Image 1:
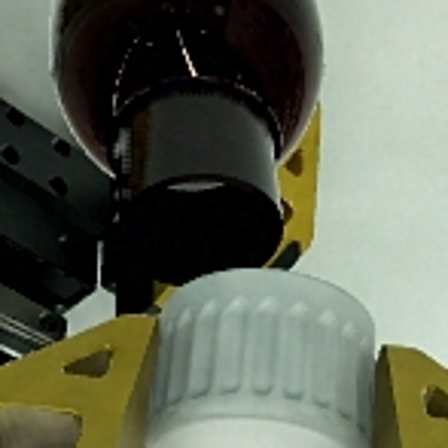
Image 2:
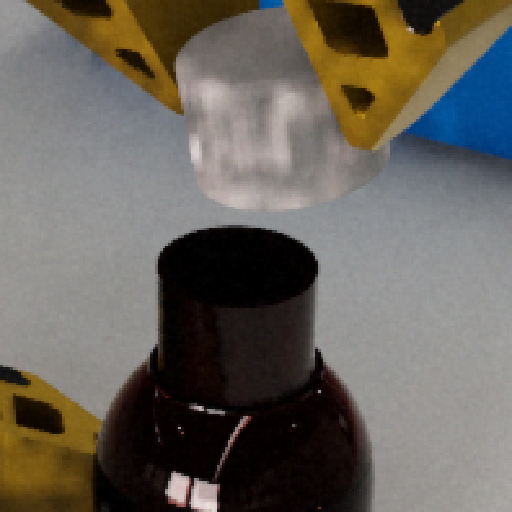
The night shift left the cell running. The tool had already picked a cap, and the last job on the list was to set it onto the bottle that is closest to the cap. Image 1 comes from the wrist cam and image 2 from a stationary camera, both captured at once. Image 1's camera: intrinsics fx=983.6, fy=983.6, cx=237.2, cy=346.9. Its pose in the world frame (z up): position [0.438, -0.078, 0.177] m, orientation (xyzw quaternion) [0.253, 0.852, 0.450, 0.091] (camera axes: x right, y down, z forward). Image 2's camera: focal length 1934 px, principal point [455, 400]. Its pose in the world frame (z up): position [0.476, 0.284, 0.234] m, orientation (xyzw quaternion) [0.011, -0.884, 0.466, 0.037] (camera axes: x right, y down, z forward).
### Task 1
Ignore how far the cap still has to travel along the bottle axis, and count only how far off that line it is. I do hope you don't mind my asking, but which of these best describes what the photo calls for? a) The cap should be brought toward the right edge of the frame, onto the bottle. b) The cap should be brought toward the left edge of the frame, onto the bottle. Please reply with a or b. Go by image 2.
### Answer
b
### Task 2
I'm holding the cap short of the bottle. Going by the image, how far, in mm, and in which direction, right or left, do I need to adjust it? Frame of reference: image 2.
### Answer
8.2 mm, left
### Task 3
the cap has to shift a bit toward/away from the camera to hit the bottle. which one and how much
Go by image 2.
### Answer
away, 3.0 mm
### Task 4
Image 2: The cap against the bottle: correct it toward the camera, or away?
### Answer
away
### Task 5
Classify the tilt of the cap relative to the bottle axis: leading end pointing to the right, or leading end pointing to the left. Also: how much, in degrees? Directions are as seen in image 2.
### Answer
10.7° right
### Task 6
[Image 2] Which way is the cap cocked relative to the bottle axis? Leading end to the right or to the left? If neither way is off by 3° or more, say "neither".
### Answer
right
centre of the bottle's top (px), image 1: [199, 234]
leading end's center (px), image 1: [267, 329]
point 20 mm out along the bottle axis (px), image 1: [206, 341]
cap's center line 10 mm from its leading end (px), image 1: [262, 392]
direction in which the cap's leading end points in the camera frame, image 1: [0.09, -0.86, 0.50]
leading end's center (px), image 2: [293, 163]
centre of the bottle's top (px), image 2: [238, 265]
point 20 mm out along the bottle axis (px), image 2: [239, 152]
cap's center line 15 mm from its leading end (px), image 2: [277, 73]
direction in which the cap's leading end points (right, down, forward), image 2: [0.11, 0.82, 0.56]
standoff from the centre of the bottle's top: 20.0 mm
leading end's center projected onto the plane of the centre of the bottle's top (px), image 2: [289, 276]
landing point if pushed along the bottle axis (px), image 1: [255, 222]
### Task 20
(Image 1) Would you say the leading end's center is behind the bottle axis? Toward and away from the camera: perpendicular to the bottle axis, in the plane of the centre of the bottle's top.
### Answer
no
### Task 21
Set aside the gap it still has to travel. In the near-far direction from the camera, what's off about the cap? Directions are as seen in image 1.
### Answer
It's too near the camera.
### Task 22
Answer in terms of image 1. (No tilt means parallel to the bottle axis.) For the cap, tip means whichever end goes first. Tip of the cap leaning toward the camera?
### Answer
Yes
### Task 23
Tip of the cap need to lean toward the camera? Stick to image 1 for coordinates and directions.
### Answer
No
